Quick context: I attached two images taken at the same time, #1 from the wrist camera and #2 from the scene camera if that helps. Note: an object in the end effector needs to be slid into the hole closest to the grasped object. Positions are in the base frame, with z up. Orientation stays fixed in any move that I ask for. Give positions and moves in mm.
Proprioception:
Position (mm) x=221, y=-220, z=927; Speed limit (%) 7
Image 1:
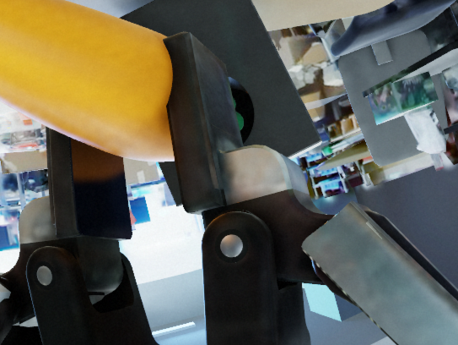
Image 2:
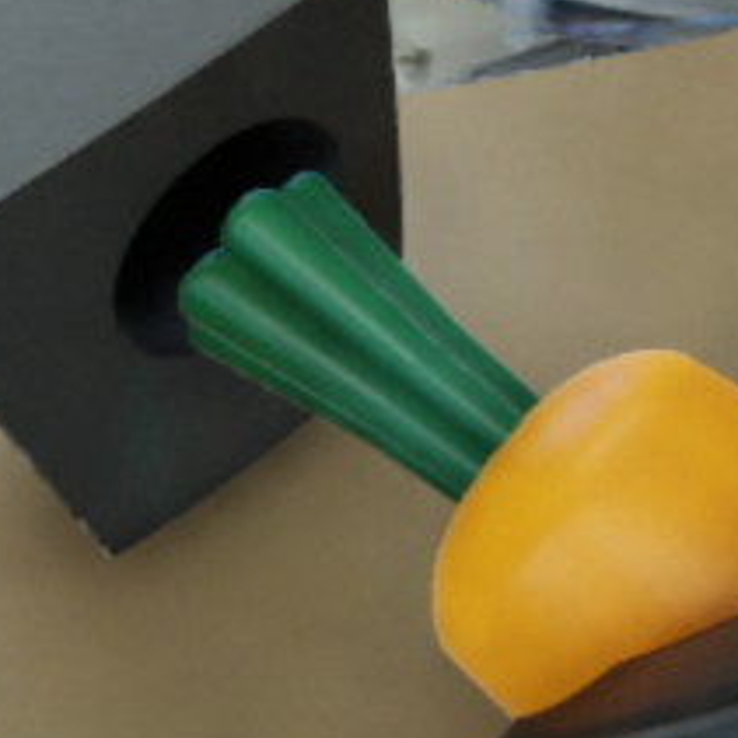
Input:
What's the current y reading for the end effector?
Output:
-220 mm

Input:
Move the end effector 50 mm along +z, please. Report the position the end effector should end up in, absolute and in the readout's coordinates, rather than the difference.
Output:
x=221, y=-220, z=977
